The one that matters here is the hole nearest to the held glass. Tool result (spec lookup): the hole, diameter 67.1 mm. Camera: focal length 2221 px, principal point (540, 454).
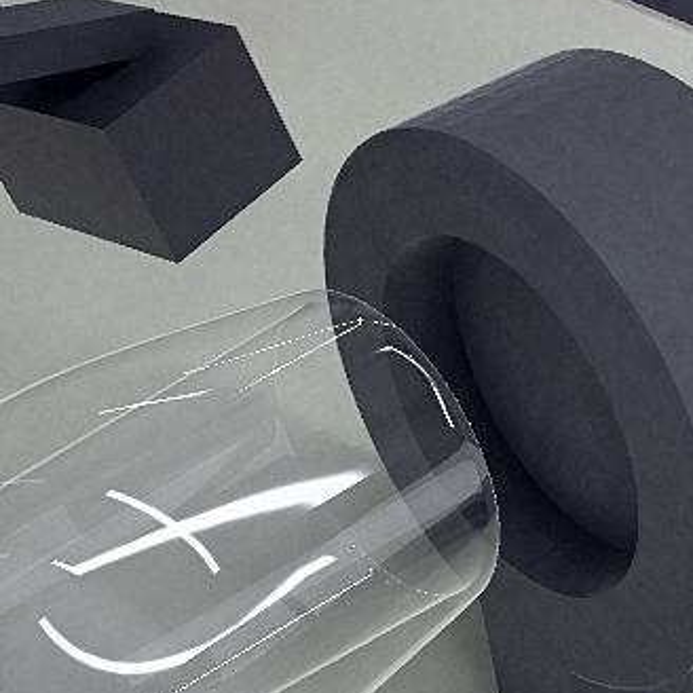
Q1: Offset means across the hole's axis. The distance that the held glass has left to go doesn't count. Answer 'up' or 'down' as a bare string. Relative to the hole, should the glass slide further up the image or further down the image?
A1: down
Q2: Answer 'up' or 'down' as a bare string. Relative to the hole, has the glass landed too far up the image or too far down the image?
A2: up
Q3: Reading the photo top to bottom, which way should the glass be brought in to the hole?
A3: Toward the bottom
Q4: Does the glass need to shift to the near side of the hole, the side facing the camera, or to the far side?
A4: far
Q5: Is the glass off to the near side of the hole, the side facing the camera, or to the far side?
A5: near
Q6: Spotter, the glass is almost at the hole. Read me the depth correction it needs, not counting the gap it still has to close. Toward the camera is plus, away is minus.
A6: -2.4 mm
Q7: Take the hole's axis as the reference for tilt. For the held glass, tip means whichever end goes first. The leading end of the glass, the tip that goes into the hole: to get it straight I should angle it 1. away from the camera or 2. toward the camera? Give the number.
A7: 2
